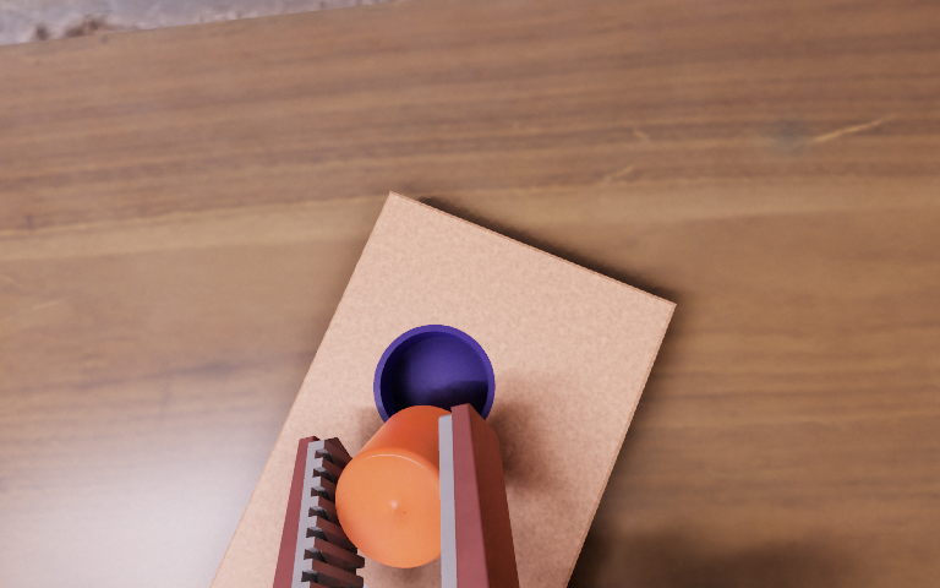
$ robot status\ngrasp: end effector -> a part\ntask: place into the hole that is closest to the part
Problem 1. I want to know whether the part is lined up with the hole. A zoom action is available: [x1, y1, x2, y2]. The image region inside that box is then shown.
[190, 158, 620, 588]
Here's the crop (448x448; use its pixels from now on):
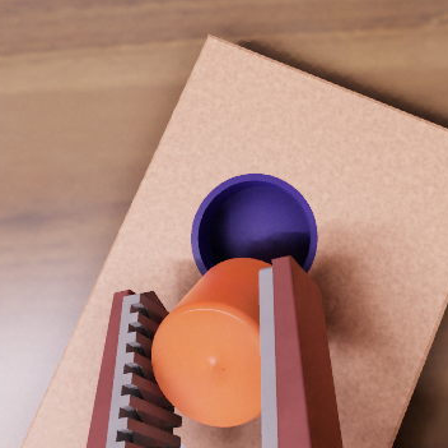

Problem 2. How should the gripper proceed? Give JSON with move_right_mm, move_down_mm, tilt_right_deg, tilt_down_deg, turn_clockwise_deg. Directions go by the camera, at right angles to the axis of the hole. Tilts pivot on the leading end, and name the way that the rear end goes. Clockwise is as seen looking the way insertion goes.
{"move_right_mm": 0.4, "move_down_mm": -17.6, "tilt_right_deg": 9, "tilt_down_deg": -18, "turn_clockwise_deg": 0}
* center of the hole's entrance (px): (253, 237)
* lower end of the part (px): (248, 313)
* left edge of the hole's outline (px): (197, 237)
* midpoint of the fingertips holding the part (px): (218, 295)
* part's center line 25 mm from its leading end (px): (211, 368)
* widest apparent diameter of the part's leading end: 118 px
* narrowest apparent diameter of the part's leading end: 104 px
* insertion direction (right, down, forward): [0.08, 0.16, 0.98]
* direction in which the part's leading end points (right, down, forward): [0.22, -0.17, 0.96]

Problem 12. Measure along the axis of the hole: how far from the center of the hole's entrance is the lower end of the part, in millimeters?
Hard to tell from nearly end-on: about 0 to 8 mm. A look from the side would settle it.
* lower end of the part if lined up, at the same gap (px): (250, 237)
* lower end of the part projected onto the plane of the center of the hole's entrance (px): (251, 311)
